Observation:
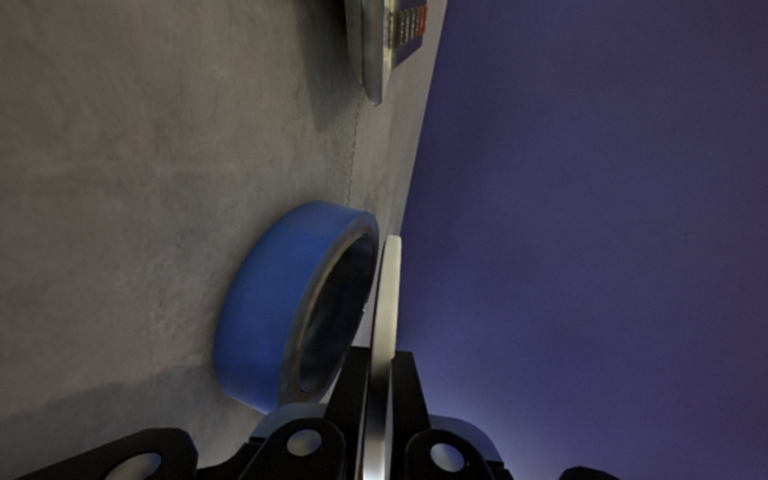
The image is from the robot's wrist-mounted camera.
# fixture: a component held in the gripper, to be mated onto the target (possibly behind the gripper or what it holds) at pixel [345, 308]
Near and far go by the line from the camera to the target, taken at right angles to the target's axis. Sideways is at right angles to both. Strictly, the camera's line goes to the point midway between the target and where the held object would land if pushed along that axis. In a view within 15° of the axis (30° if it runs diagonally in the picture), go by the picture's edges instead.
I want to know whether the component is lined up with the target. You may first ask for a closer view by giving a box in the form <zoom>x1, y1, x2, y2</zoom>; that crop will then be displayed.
<zoom>180, 90, 570, 480</zoom>
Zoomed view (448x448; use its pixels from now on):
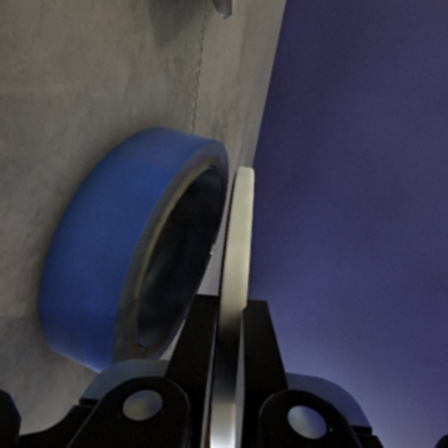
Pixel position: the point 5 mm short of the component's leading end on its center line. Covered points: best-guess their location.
[238, 285]
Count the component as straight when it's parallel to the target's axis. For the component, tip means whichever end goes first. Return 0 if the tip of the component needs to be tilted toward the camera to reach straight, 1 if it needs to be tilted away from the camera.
1
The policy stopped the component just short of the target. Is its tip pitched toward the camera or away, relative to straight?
Its tip is pitched toward the camera.
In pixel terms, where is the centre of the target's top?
[190, 251]
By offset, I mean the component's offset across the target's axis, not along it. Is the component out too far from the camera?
Yes
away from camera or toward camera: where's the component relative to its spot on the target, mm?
away from camera, 11 mm
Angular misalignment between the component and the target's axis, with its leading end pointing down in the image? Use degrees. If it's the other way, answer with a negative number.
13
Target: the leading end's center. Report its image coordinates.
[227, 284]
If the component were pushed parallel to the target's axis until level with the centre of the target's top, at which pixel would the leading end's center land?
[190, 271]
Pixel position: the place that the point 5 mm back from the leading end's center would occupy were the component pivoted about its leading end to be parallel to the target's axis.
[238, 288]
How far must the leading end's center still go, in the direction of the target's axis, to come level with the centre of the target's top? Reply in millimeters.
18 mm
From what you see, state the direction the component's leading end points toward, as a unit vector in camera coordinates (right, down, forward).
[-1.00, -0.08, 0.06]
